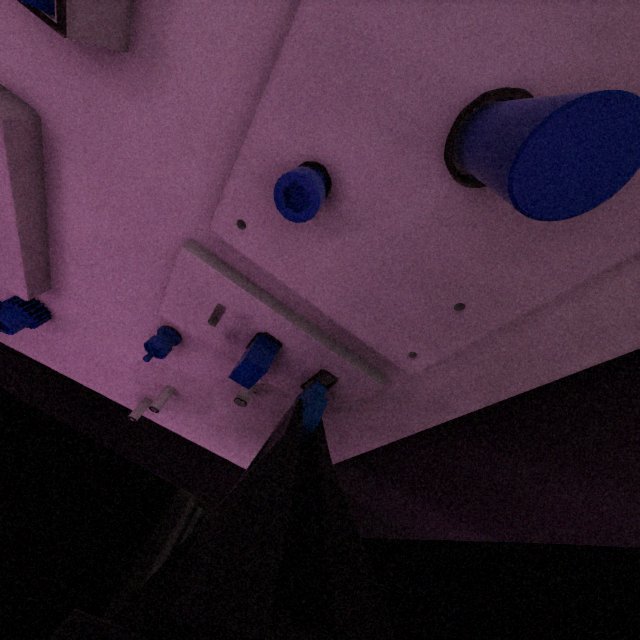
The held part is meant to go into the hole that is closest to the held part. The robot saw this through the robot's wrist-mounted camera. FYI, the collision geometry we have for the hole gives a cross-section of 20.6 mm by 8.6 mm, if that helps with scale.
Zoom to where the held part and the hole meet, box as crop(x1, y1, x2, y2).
crop(260, 360, 360, 460)
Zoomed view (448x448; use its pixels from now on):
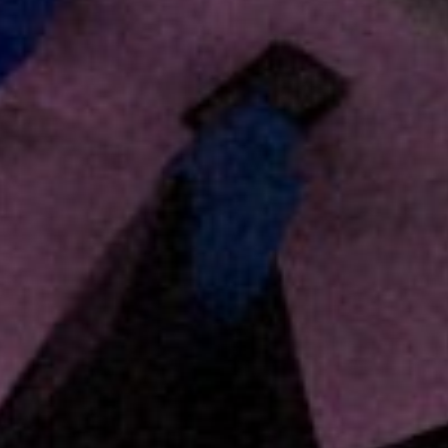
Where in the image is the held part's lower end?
(230, 140)
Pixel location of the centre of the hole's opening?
(263, 105)
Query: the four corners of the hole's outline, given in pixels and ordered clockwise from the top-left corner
(191, 121), (284, 50), (341, 88), (244, 155)
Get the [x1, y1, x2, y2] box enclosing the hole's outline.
[191, 50, 341, 155]
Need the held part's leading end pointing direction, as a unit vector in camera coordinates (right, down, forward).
[0.17, -0.50, 0.85]
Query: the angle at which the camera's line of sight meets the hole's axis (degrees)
53°
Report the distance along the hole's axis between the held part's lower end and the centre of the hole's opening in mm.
5 mm
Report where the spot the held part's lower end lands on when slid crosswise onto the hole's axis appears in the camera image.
(254, 139)
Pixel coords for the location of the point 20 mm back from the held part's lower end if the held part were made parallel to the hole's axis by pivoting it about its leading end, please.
(185, 290)
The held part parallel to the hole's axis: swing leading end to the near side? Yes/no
yes
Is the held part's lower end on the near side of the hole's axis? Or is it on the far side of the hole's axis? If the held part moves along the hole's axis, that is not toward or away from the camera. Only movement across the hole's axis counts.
far side
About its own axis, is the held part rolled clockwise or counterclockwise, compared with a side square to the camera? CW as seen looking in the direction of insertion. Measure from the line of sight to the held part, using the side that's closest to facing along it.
clockwise
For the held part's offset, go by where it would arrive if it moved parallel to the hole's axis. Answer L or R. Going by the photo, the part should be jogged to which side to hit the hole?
R
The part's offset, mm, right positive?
-3 mm
